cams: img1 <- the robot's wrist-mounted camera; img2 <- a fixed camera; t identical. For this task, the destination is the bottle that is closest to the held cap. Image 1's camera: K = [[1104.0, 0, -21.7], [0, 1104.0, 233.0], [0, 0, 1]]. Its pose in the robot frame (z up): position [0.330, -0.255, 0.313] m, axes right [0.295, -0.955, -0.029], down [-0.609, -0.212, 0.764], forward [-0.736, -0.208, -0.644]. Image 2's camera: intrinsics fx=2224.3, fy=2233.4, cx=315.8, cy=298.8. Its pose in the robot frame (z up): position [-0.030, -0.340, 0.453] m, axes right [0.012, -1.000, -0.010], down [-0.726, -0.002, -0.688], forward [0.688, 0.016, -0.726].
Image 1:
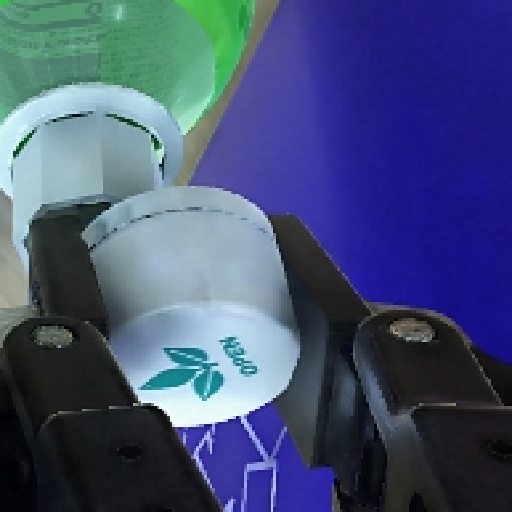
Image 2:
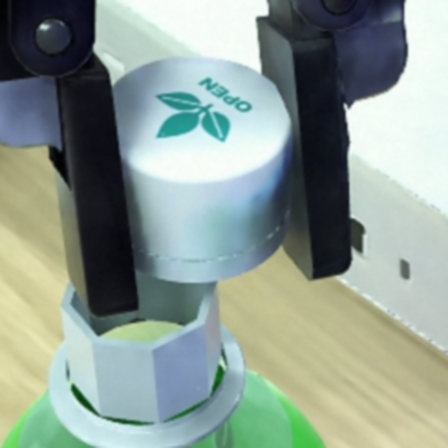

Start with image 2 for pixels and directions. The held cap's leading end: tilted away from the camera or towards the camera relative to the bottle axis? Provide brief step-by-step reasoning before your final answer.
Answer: If it were straight, the held cap would be seen about 46° from end-on
It's seen about 48° from end-on
Its tail end leans 48 - 46 = 2° away from the camera, so its leading end points towards the camera
Final answer: towards
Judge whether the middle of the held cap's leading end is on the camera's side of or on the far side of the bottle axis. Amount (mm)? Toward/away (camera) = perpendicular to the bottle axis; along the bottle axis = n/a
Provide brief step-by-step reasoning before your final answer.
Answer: Image 2: leading end at (195, 218), bottle at (139, 292)
Image 1: leading end at (171, 254), bottle at (91, 246)
Let g be the gap along the axis, d the offset away from image 2's camera, and s the offset to the right in image 2
s ≈ 9.6 mm
In image 2 it looks 10.7 mm out along the axis: 0.69 g + 0.72 d - 0.01 s = 10.7
In image 1 it looks 1.7 mm out along the axis: 0.77 g - 0.61 d + 0.18 s = 1.7
Solving: g = 6.7 mm, d = 8.5 mm
Final answer: 8.5 mm to the far side
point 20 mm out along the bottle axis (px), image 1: (96, 353)
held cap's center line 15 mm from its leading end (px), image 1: (186, 337)
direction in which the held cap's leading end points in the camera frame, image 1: [-0.03, -0.75, 0.66]
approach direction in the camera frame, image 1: [0.03, -0.76, 0.64]
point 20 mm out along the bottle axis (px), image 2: (130, 199)
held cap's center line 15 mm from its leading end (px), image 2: (194, 144)
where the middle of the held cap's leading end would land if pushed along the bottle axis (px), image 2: (197, 248)
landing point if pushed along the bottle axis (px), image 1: (167, 219)
